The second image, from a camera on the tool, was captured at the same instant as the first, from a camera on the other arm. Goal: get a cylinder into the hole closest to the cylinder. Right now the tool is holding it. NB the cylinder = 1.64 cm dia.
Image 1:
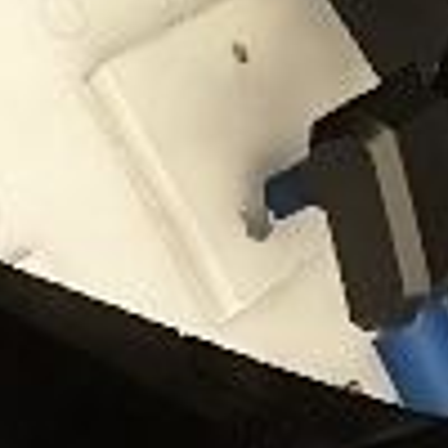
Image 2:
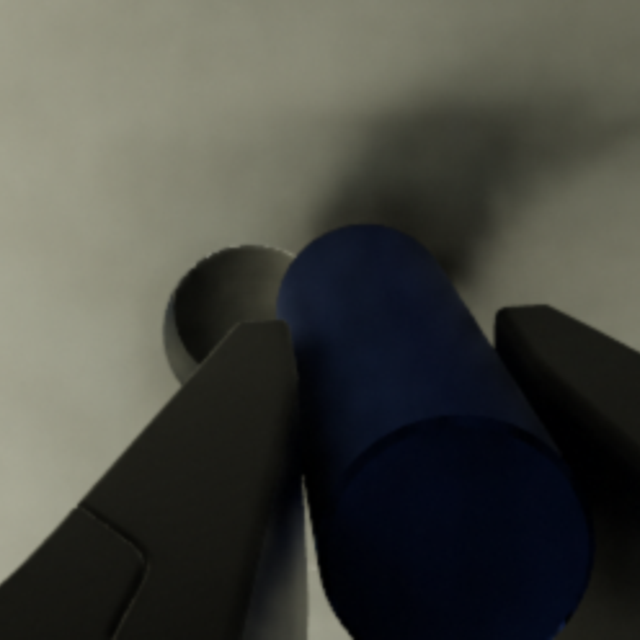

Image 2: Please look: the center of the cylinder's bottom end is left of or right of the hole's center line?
Right
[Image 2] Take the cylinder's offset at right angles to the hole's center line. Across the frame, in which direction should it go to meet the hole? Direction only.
left
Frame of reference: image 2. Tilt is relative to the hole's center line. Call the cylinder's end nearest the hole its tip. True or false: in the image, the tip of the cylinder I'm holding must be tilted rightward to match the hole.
True
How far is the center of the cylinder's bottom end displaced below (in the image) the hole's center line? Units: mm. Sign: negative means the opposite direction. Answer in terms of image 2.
-3.2
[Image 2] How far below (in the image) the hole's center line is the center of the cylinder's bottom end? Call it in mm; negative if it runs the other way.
-3.2
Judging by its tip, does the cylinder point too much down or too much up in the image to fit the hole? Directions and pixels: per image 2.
up
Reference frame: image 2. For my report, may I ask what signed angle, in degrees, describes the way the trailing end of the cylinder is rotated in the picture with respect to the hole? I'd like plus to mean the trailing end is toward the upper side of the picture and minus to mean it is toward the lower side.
-7°
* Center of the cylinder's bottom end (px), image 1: (276, 198)
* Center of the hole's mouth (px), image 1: (255, 219)
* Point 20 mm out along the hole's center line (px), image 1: (288, 195)
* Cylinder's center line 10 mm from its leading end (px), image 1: (294, 189)
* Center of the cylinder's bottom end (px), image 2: (363, 308)
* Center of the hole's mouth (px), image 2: (251, 332)
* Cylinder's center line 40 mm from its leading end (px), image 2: (432, 487)
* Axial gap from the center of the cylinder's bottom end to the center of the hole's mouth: 4.7 mm
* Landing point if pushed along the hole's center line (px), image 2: (359, 299)
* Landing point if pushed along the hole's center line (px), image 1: (268, 204)
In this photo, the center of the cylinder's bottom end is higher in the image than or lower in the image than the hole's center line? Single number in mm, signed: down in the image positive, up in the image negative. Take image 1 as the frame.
-1.9
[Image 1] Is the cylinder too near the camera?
No
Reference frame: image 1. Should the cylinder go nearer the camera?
Yes
